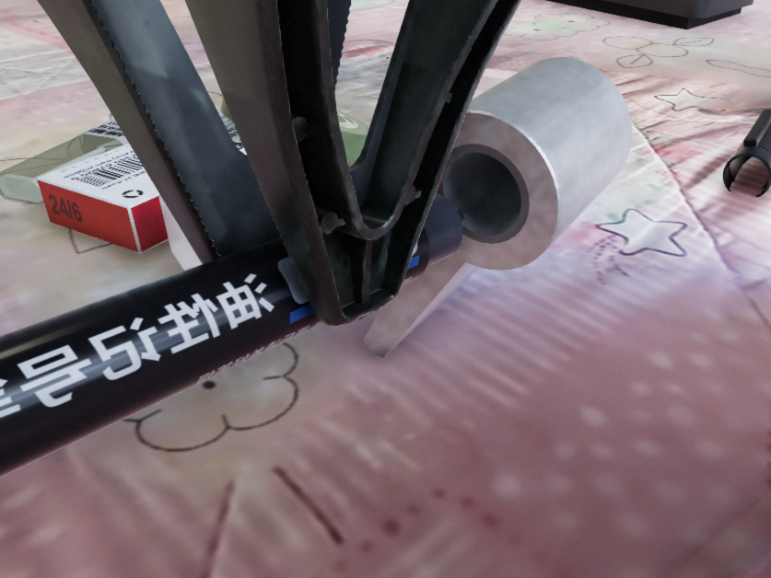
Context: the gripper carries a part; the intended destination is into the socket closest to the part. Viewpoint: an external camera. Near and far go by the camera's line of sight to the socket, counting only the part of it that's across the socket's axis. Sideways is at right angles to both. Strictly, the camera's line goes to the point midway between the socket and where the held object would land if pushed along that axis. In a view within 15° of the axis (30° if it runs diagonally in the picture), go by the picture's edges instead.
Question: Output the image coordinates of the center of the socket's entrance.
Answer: (481, 195)
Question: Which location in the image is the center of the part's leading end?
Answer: (461, 214)
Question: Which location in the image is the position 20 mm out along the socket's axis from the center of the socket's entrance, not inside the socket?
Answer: (425, 239)
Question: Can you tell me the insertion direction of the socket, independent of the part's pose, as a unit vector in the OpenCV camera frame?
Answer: [0.43, -0.49, 0.76]
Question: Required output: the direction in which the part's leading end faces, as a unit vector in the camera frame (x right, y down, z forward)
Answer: [0.54, -0.35, 0.76]
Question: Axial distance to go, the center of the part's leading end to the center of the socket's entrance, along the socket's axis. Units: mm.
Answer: 3 mm
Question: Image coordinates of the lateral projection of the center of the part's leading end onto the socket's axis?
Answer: (474, 200)
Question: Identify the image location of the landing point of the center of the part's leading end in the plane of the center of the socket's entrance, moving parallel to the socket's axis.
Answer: (468, 209)
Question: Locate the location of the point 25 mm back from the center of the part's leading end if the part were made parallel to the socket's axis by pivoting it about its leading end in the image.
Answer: (386, 274)
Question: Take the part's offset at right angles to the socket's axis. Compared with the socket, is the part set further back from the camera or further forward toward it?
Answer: Further back
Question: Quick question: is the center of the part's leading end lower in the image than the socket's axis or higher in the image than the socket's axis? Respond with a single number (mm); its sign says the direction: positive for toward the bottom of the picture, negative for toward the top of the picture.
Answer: 1
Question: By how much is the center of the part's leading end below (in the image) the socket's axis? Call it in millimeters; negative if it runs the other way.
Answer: 1
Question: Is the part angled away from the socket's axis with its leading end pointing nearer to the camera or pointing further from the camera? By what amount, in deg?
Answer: nearer, 1°
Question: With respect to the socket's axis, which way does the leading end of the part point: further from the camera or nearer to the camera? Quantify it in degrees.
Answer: nearer, 1°
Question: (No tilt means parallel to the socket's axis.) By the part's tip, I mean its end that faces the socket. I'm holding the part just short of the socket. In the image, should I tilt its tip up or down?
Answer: Up
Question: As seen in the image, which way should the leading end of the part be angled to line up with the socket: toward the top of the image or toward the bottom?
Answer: top
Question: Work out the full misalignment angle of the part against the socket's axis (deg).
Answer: 10°
